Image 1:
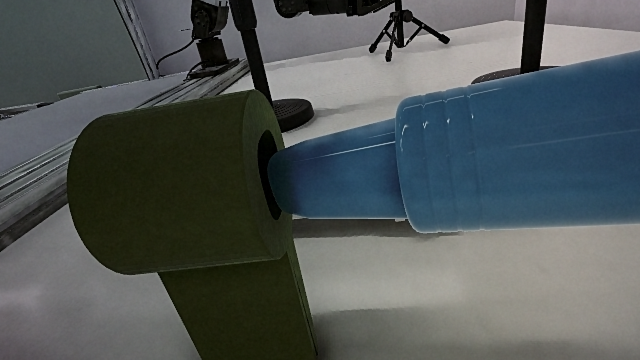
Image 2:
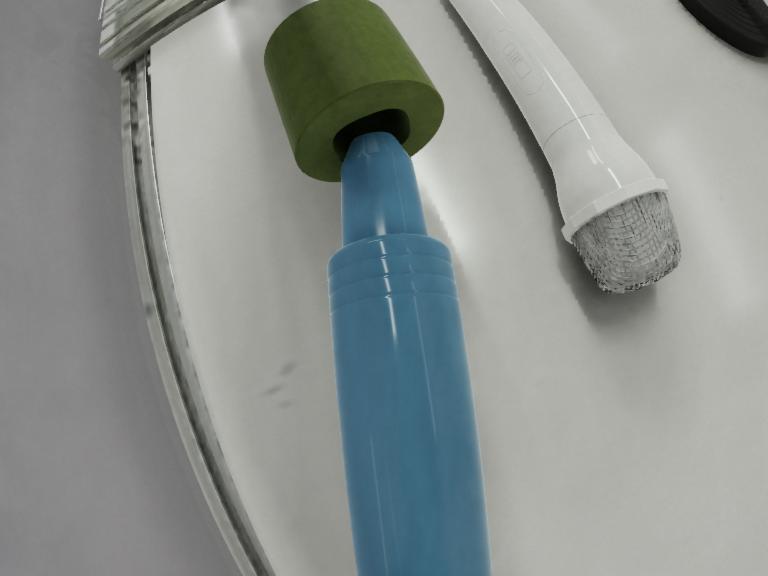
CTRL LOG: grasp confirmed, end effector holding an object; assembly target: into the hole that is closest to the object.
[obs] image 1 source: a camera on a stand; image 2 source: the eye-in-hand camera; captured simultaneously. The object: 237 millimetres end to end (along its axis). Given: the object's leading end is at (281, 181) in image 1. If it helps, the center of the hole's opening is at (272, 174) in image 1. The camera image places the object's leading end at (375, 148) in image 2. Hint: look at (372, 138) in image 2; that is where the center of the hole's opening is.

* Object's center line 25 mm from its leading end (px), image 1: (367, 171)
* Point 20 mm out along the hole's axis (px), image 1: (343, 164)
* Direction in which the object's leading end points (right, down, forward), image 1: [-0.92, 0.11, 0.38]
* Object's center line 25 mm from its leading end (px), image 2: (384, 222)
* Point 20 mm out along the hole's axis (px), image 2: (398, 193)
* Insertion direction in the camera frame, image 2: [-0.36, -0.91, 0.20]
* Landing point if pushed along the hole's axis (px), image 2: (372, 143)
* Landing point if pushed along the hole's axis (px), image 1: (274, 182)

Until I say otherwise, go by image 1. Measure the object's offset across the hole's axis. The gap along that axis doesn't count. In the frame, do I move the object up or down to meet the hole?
up

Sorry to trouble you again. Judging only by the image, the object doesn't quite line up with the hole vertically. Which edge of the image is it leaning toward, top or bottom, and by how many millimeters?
Bottom, 2 mm

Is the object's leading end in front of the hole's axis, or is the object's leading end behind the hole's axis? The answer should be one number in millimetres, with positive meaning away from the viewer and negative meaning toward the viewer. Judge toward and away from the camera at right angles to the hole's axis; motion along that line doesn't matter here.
1

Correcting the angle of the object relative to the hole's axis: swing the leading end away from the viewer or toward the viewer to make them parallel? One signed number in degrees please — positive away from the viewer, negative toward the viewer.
-16
